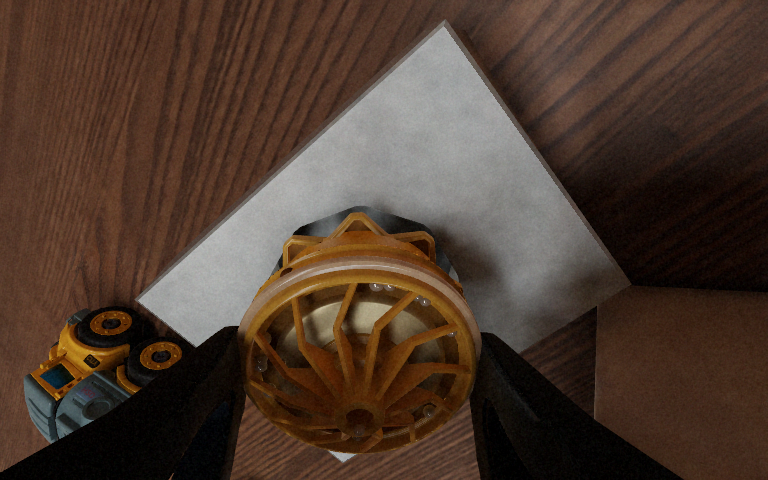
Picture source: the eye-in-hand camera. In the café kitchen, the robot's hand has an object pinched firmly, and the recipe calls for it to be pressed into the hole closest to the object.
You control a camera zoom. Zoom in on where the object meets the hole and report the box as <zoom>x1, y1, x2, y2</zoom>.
<zoom>150, 20, 610, 480</zoom>
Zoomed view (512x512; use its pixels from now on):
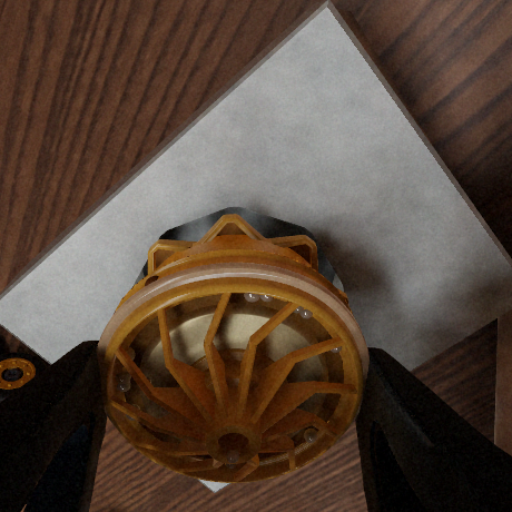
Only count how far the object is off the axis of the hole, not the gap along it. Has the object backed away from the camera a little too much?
No
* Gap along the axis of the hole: 7.9 mm
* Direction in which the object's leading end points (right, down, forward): [-0.02, -0.45, 0.89]
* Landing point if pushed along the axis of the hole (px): [236, 298]
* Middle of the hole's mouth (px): [238, 306]
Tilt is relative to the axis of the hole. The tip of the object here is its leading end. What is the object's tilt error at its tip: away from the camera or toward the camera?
The tip is off by 3° toward the camera.
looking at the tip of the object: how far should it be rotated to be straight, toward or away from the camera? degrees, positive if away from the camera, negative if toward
+3°
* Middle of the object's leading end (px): [235, 315]
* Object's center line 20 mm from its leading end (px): [232, 376]
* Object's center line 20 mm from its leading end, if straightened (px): [231, 373]
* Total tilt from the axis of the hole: 3°
